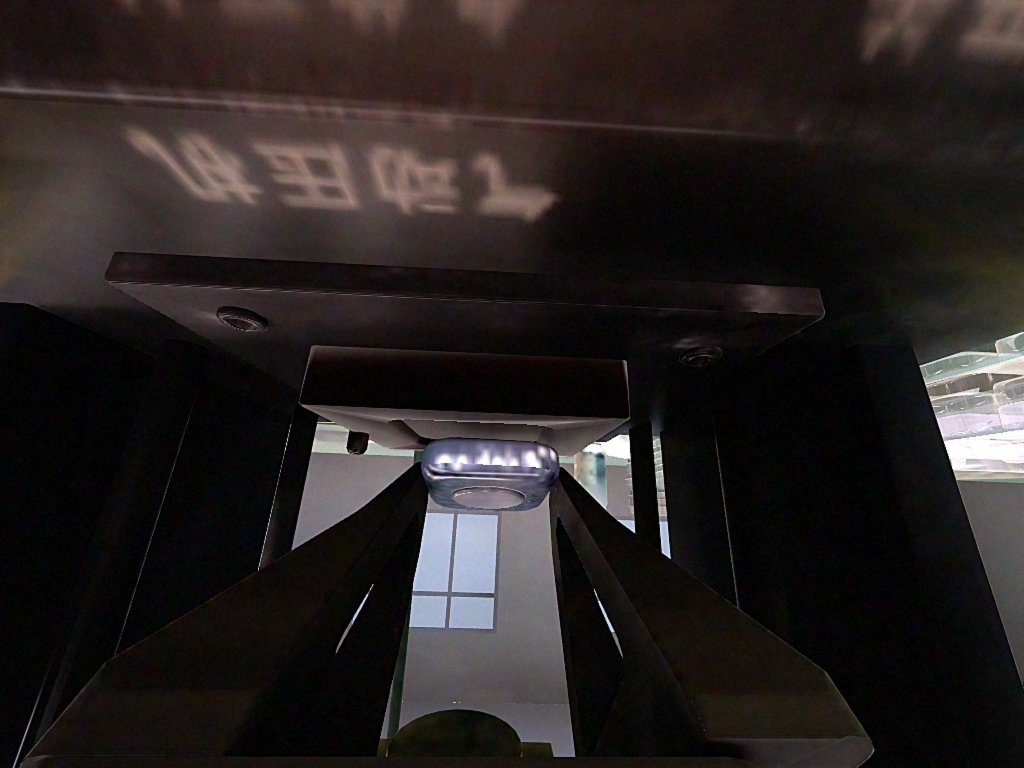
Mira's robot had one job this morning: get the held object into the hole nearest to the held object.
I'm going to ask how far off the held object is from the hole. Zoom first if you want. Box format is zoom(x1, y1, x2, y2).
zoom(330, 230, 730, 630)
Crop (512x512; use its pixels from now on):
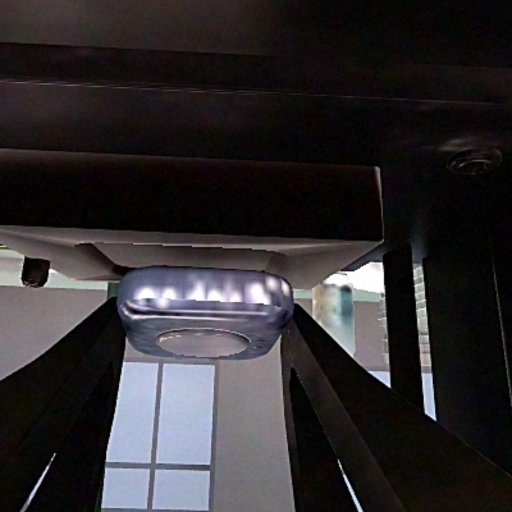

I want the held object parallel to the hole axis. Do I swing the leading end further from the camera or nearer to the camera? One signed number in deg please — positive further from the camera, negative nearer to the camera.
-14

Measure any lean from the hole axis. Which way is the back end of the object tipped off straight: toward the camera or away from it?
The back end is tipped toward the camera.

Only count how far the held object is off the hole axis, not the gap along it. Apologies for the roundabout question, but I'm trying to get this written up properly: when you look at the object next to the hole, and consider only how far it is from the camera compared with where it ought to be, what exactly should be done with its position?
Move it farther from the camera

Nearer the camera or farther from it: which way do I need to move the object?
Farther from it.

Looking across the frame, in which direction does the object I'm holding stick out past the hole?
To the right.

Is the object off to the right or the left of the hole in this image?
The right

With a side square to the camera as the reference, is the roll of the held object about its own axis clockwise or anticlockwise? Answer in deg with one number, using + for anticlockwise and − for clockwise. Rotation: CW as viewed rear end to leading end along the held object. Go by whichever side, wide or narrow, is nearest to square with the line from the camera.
-2
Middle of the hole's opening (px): (185, 266)
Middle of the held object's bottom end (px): (204, 300)
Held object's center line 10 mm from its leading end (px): (202, 340)
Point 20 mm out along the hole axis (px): (180, 347)
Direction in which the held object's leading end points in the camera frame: [0.02, -0.85, 0.52]
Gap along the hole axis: 9 mm
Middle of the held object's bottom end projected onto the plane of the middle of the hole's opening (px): (206, 265)
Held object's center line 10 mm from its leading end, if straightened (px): (202, 341)
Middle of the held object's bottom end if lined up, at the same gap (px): (183, 300)
